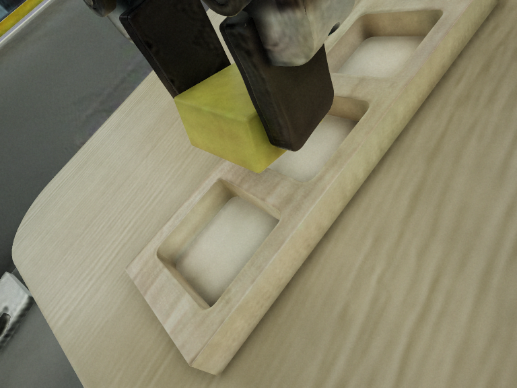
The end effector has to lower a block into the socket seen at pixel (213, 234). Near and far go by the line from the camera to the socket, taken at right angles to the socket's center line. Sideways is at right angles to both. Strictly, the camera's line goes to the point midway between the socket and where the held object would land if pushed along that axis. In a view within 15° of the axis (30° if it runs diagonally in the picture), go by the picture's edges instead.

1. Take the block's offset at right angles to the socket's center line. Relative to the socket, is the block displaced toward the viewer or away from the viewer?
Away from the viewer

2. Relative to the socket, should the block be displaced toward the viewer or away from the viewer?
Toward the viewer

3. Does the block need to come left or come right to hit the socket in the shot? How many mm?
Left, 32.8 mm

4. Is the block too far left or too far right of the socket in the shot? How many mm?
Right, 32.8 mm

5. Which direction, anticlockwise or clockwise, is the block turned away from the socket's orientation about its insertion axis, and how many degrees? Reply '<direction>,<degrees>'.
anticlockwise,6

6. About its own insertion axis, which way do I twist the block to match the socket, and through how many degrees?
Clockwise, through 6 degrees.

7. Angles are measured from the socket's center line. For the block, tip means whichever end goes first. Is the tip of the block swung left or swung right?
It's swung left.

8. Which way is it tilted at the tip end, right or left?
left

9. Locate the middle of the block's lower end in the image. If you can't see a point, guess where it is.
x=256, y=134

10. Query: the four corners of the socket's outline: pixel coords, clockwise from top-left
x=219, y=176, x=286, y=213, x=205, y=314, x=152, y=252

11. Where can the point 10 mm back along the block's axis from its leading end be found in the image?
x=249, y=105

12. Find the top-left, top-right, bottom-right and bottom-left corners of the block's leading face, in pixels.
x=190, y=146, x=253, y=103, x=325, y=121, x=259, y=176

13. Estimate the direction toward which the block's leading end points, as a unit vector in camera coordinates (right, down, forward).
[0.20, 0.74, 0.65]

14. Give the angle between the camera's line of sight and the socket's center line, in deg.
48

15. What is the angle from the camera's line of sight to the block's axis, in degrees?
60

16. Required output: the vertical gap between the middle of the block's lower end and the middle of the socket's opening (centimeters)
1.82

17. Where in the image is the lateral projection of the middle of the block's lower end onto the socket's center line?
x=180, y=206

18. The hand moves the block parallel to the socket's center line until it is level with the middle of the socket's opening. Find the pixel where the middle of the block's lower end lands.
x=280, y=169
